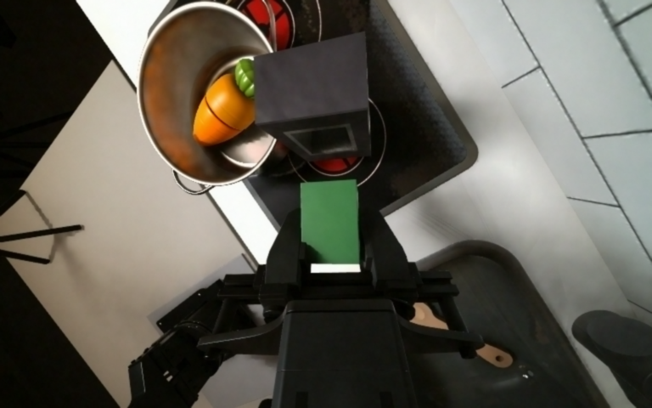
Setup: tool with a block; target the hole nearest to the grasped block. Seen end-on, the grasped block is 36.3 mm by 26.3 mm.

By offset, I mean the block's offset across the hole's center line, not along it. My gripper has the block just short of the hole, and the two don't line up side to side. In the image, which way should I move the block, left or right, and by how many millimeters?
Left, 3 mm
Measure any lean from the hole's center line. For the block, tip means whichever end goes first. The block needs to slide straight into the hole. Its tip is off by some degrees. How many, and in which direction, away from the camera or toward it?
5 degrees, away from the camera.
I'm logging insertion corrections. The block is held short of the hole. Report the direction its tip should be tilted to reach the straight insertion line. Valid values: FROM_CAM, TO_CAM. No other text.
TO_CAM
